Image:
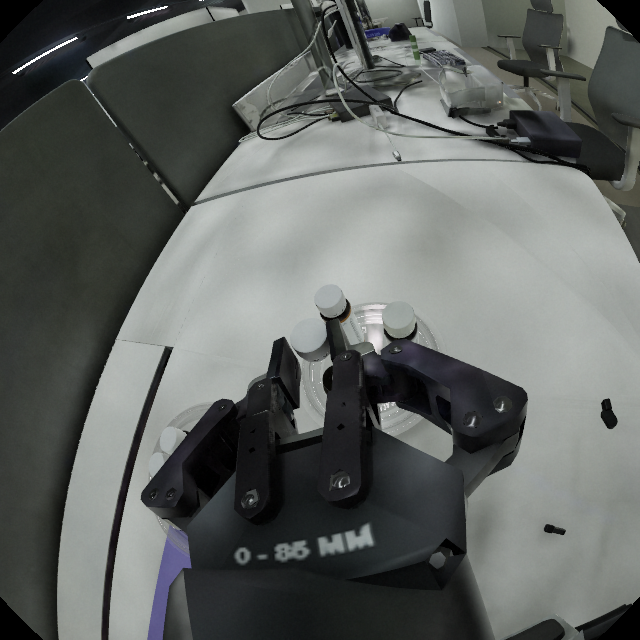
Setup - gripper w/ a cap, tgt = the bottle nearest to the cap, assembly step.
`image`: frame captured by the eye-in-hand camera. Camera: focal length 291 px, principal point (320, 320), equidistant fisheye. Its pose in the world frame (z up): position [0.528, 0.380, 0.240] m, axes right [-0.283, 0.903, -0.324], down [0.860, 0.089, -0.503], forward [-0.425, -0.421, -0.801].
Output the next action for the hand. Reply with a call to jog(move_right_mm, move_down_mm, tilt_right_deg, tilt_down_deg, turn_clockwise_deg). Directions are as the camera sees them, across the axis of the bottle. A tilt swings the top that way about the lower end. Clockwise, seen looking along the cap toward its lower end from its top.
jog(3.2, 9.4, -2, 0, 0)
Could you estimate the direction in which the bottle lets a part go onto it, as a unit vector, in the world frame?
[0.00, 0.00, -1.00]
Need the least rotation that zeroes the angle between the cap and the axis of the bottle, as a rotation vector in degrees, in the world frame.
[2, 1, 0]
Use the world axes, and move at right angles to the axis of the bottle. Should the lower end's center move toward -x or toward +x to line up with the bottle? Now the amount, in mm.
+x, 8.0 mm
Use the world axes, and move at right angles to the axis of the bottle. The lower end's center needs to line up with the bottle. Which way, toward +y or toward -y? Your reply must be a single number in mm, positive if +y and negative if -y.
5.9
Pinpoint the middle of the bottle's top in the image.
(336, 377)
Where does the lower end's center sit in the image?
(315, 345)
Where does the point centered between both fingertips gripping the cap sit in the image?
(314, 343)
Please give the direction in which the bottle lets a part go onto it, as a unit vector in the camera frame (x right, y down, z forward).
[0.32, 0.50, 0.80]
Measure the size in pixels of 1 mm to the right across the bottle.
1.5
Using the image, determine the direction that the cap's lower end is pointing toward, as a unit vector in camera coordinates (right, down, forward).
[0.29, 0.51, 0.81]
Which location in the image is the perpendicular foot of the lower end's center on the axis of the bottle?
(321, 360)
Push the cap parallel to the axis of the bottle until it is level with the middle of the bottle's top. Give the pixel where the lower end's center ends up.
(330, 364)
